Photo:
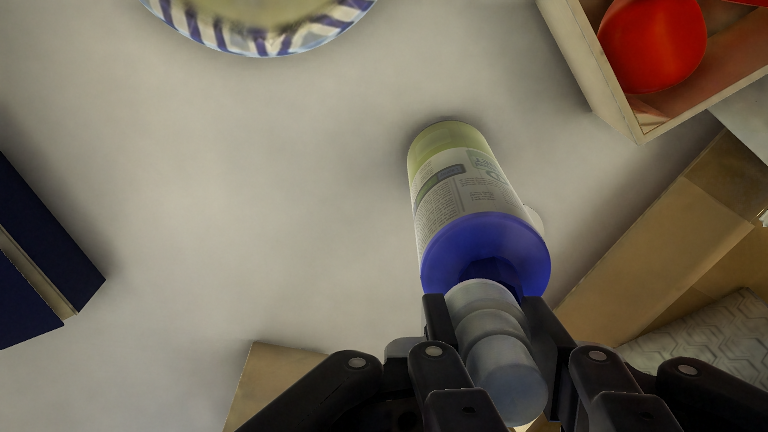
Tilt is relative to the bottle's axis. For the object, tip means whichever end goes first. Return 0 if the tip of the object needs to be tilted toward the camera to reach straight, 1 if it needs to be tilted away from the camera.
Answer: 0

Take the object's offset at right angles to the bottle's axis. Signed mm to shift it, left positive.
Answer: -7.0 mm

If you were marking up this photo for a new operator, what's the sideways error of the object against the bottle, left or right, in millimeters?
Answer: Left, 7.0 mm

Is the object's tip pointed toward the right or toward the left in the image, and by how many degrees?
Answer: Toward the left, 4°

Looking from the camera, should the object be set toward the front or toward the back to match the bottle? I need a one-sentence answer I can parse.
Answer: It should be set toward the back.

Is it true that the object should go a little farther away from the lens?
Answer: Yes
